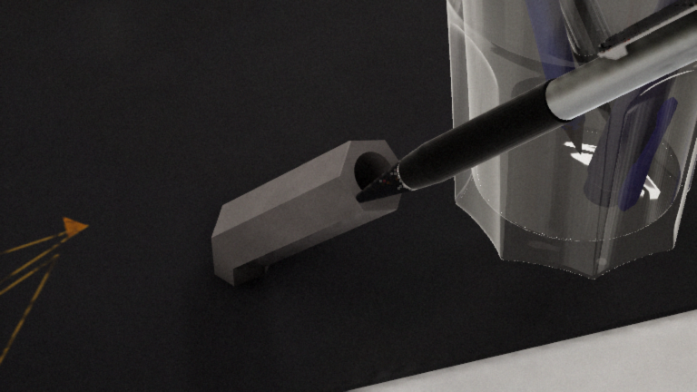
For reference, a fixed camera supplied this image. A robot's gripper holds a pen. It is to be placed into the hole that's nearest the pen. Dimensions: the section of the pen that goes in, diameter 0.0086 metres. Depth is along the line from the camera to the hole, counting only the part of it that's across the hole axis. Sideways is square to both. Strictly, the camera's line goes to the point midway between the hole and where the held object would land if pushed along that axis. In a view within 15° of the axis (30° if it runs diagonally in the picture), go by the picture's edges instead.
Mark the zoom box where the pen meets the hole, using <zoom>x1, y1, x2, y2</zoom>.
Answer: <zoom>270, 100, 460, 290</zoom>
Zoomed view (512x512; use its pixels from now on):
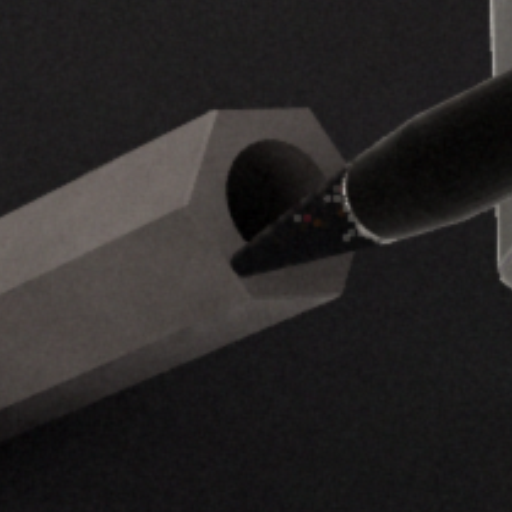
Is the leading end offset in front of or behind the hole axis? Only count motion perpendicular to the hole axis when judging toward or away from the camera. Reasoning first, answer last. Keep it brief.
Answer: Leading end at x=240, y=264, hole at x=280, y=201
Gap along the axis ≈ 1.8 mm
Pushed straight in, it lands at x=228, y=270
Its miss has a component of 75.6 px toward the viewer
Scale that way ≈ 9.93 px/mm
Offset = 75.6 / 9.93 = 7.6 mm
So: In front
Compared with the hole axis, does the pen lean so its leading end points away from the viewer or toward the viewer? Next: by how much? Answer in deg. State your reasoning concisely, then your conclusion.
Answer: Leading end at x=240, y=264
30 mm back along its center line: x=460, y=158
If it were straight, that would be at x=462, y=164
The difference has a component of 0.3 px toward the viewer
At about 10.35 px/mm, that's 0.3 / 10.35 = 0.0 mm
Its rear end leans asin(0.0 / 30) = 0° that way
So: 0°
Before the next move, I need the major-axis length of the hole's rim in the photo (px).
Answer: 129
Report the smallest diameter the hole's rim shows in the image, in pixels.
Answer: 102
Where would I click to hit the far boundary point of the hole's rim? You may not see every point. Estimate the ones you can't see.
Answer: x=326, y=180
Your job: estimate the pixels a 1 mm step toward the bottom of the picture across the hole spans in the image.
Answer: 12.4
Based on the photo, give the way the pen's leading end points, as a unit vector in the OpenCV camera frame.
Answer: [-0.54, 0.26, 0.80]
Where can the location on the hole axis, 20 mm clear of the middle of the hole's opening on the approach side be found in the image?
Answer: x=424, y=134
